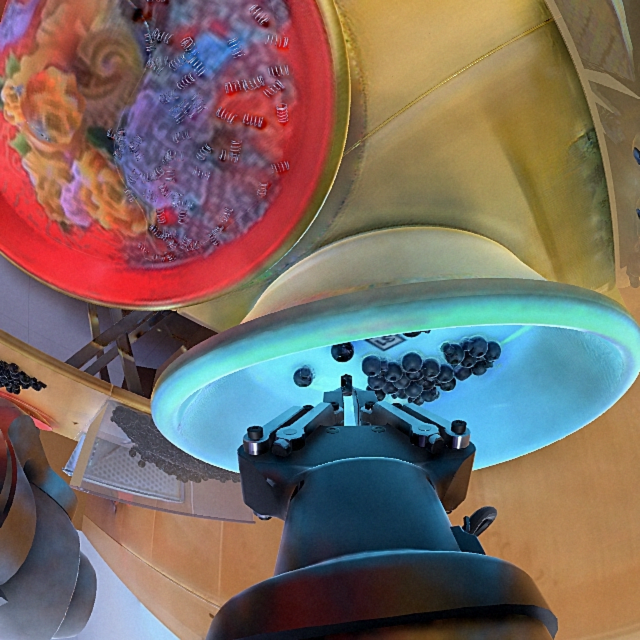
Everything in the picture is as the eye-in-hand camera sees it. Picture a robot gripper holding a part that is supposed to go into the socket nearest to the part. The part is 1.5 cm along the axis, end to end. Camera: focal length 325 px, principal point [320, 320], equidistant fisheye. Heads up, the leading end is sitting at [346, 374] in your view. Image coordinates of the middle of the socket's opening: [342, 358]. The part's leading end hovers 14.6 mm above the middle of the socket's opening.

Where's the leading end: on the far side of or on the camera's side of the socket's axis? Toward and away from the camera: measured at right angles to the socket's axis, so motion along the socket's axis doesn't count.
camera's side
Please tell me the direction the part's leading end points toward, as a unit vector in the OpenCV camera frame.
[0.01, -0.81, 0.59]
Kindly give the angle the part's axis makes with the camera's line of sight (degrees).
63.6 degrees
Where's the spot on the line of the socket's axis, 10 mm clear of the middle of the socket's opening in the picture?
[343, 370]
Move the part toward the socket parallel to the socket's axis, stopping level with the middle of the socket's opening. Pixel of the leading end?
[345, 357]
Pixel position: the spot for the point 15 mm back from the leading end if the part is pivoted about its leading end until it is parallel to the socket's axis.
[347, 393]
